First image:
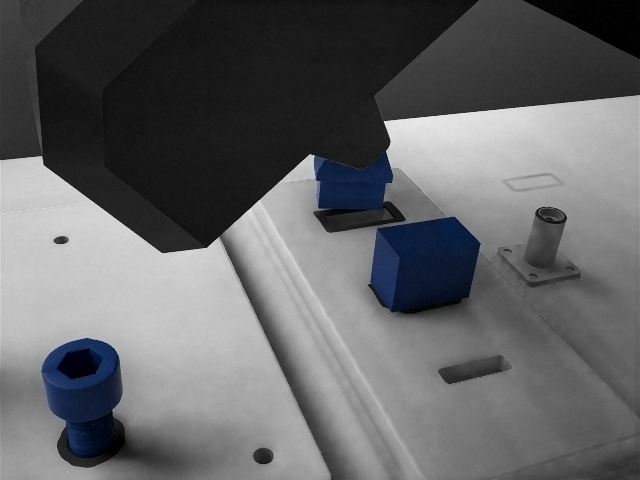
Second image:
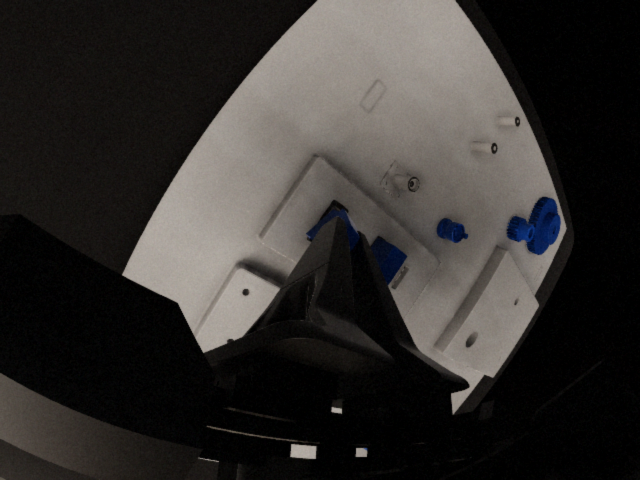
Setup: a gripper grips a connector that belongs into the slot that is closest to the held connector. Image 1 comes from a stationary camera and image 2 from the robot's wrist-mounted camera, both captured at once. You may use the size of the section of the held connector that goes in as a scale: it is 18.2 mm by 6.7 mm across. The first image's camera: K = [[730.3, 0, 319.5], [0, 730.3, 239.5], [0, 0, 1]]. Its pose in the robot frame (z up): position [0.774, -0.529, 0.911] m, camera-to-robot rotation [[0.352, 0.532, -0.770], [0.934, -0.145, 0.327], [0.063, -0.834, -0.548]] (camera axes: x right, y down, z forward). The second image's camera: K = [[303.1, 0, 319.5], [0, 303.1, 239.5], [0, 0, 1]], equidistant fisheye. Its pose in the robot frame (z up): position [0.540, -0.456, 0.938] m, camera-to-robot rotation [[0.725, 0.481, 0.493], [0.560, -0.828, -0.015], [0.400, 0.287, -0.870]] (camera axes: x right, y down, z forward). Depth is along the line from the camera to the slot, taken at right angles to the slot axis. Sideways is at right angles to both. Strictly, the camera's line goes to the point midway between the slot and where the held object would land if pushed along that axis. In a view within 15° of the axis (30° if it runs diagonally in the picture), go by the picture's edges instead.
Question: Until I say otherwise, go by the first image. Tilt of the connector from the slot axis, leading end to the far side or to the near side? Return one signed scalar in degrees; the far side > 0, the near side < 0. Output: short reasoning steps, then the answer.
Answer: If it were straight, the connector would be seen about 60° from end-on
It's seen about 61° from end-on
Its rear end leans 61 - 60 = 1° to the far side, so its leading end points to the near side
Answer: -1

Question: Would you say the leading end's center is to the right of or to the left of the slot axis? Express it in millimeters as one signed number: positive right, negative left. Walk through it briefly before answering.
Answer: Leading end at (349, 203), slot at (360, 216)
Gap along the axis ≈ 2.7 mm
Pushed straight in, it lands at (348, 211)
Its miss has a component of 12.5 px left
Scale that way ≈ 3.51 px/mm
Offset = 12.5 / 3.51 = 3.6 mm
Answer: -3.6

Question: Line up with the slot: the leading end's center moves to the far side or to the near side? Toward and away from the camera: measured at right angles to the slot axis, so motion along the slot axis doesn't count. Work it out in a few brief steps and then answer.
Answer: The first image: leading end at (349, 203), slot at (360, 216)
The second image: leading end at (323, 226), slot at (328, 224)
Let g be the gap along the axis, d the offset away from the first image's camera, and s the offset to the right in the first image
s ≈ -3.6 mm
In the first image it looks 3.3 mm out along the axis: 0.86 g + 0.52 d + 0.01 s = 3.3
In the second image it looks -1.8 mm out along the axis: 0.49 g - 0.75 d + 0.45 s = -1.8
Solving: g = 2.7 mm, d = 2.0 mm
Answer: near side

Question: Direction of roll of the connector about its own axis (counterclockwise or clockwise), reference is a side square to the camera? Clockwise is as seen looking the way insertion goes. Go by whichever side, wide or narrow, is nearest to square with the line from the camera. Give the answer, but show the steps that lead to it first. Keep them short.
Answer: Across its leading end, its midline runs from (317, 202) to (380, 204)
Square to the camera, that would run from (317, 199) to (380, 206)
So it's rolled about 10° counterclockwise
Answer: counterclockwise

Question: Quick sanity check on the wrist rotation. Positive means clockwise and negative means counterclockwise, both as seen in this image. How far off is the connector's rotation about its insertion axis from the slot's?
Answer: 16°

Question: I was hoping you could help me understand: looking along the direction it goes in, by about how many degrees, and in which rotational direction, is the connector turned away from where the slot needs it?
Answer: 16° clockwise

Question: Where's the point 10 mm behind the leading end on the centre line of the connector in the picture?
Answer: (352, 172)

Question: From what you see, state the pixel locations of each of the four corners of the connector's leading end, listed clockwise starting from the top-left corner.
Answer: (316, 196), (378, 198), (382, 210), (318, 208)

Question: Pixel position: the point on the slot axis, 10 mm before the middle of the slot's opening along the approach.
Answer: (363, 185)

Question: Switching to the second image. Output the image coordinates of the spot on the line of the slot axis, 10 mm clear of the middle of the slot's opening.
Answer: (337, 229)

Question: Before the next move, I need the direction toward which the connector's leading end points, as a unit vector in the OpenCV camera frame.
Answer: [-0.40, -0.27, 0.87]

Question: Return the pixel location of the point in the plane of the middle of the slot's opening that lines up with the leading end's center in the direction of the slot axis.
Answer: (321, 224)
